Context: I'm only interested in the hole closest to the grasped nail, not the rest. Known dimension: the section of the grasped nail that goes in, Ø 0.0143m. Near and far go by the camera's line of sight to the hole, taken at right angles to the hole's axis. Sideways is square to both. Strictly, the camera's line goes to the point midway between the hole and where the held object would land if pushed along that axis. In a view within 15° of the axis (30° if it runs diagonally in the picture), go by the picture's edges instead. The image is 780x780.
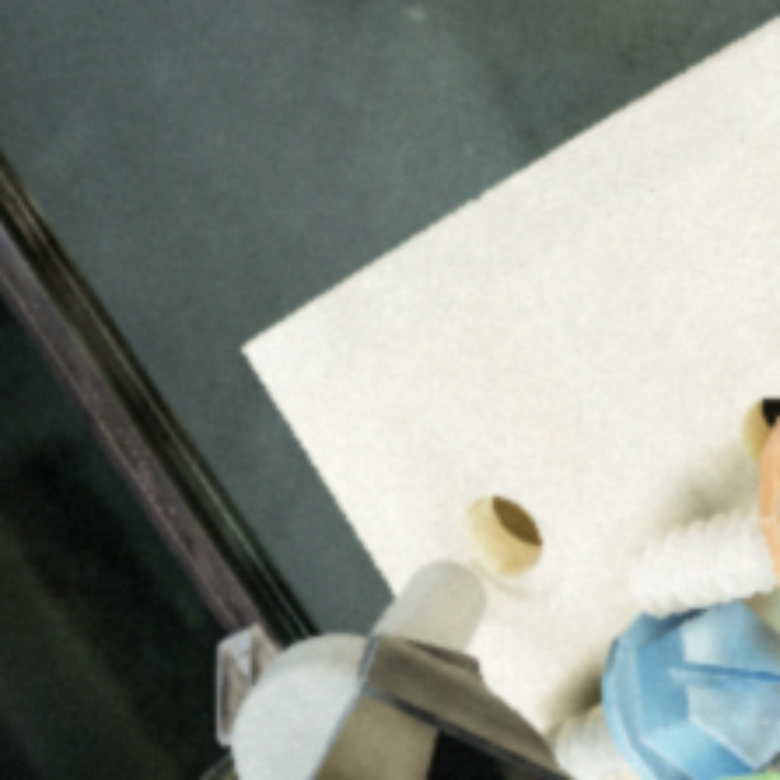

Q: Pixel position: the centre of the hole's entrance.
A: [501, 536]
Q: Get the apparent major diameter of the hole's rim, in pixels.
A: 90
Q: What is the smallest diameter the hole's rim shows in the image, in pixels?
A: 69
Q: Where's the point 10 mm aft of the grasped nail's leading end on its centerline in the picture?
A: [431, 623]
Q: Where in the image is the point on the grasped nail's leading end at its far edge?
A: [424, 622]
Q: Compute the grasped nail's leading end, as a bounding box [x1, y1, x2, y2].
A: [408, 559, 488, 633]
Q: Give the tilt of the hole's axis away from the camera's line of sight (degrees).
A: 39
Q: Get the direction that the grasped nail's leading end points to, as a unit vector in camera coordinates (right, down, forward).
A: [0.33, -0.38, 0.86]
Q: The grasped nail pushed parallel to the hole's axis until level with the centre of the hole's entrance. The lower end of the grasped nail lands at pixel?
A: [476, 567]
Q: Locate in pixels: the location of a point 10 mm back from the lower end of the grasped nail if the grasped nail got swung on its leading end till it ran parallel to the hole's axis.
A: [419, 626]
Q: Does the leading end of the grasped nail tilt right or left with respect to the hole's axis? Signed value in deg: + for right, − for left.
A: -6
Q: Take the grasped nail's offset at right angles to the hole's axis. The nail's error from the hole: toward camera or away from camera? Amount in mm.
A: Away from camera, 8.9 mm.
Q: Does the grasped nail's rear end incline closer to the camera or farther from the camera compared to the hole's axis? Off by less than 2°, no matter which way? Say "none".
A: closer
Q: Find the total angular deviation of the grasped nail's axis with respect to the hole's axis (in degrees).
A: 14
